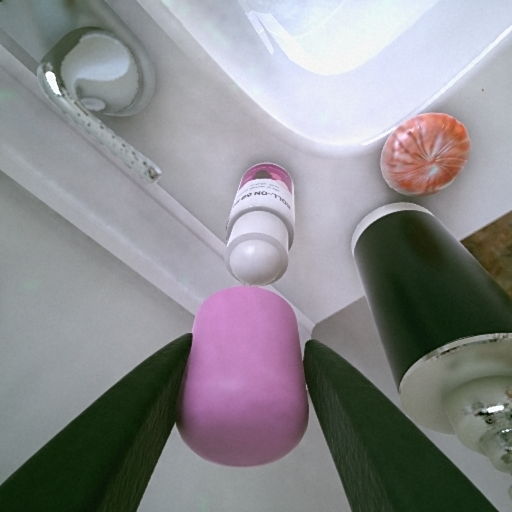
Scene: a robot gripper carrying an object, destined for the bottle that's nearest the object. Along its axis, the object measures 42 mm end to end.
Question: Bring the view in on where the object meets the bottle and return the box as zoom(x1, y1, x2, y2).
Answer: zoom(150, 230, 350, 430)
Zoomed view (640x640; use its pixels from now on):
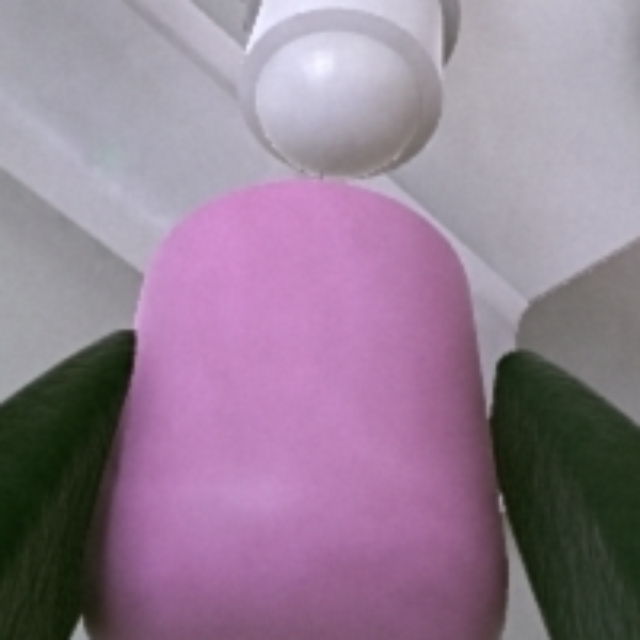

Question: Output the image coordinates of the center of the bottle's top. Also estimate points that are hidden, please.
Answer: (333, 143)

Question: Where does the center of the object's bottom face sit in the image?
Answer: (307, 307)

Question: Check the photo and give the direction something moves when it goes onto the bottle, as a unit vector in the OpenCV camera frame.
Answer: [0.08, -0.54, 0.84]

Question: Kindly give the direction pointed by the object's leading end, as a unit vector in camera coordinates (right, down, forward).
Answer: [0.00, -0.53, 0.85]

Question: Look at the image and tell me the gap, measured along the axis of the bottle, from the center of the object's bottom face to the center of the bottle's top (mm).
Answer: 31 mm

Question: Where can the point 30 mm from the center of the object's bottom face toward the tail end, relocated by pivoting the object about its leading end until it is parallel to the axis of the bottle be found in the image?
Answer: (269, 556)

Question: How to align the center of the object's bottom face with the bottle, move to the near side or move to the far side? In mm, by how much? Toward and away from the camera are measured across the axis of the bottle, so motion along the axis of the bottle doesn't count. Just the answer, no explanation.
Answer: 0 mm

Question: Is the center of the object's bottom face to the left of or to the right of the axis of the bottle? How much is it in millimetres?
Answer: 0 mm
